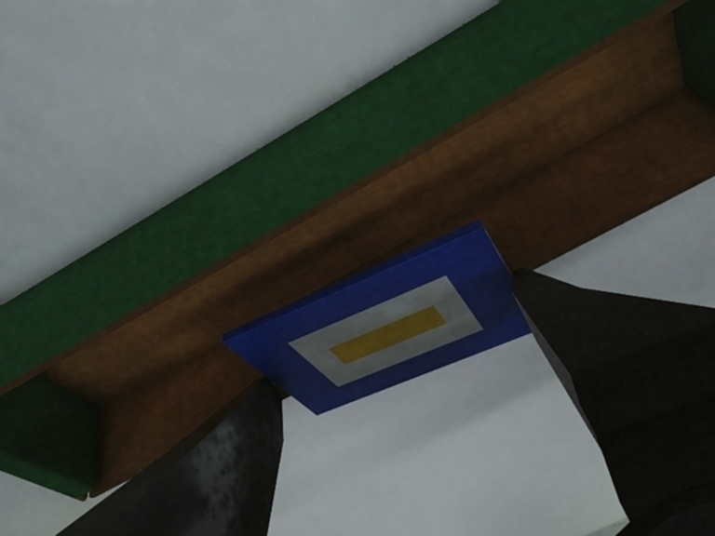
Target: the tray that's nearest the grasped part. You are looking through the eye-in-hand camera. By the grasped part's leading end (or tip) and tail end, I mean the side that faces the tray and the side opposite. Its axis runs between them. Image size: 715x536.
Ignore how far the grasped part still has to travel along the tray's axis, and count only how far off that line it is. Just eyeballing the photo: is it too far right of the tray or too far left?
It's too far right.

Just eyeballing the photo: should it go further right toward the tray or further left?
It should go further left.

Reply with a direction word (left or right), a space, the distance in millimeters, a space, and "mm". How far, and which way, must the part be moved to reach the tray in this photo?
left 5.9 mm

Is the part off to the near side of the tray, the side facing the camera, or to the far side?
far

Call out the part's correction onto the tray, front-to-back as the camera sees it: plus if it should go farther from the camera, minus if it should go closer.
-10.0 mm

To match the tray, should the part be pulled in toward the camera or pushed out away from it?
Pulled in

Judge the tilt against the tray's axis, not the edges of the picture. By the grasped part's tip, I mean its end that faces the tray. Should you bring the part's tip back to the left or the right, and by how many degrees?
The left, 7.4°

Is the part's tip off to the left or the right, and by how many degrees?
The right, 7.4°

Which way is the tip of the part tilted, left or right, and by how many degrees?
Right, 7.4 degrees
